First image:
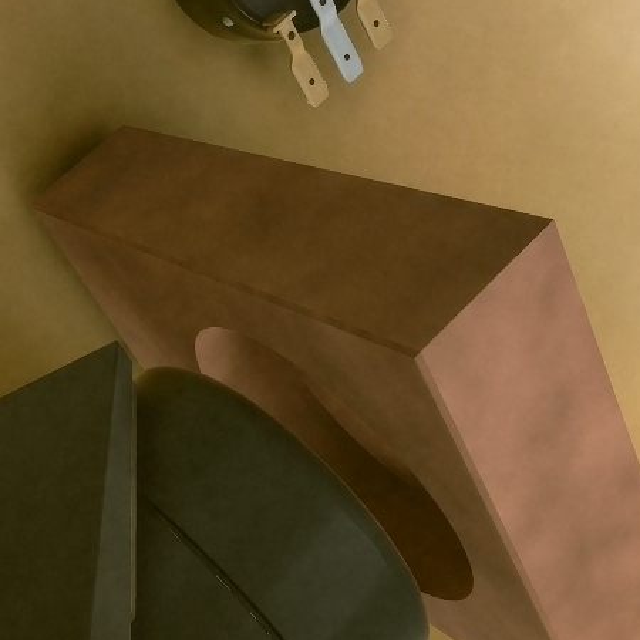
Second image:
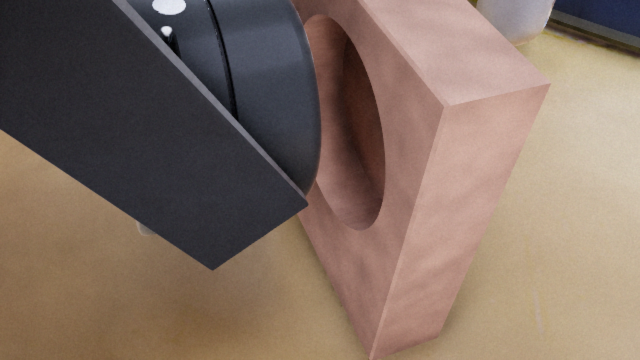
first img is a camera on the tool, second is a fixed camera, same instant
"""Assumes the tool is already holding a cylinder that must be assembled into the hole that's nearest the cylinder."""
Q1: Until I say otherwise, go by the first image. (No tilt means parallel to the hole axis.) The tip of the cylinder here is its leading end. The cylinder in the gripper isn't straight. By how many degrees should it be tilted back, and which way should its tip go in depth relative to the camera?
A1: 3°, tip toward the camera

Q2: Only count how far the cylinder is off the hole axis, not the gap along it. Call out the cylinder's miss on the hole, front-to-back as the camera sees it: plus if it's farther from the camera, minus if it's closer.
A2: -10.2 mm

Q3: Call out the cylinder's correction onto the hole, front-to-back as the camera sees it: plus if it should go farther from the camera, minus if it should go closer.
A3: +10.2 mm

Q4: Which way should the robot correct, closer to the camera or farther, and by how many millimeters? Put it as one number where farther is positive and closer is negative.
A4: +10.2 mm
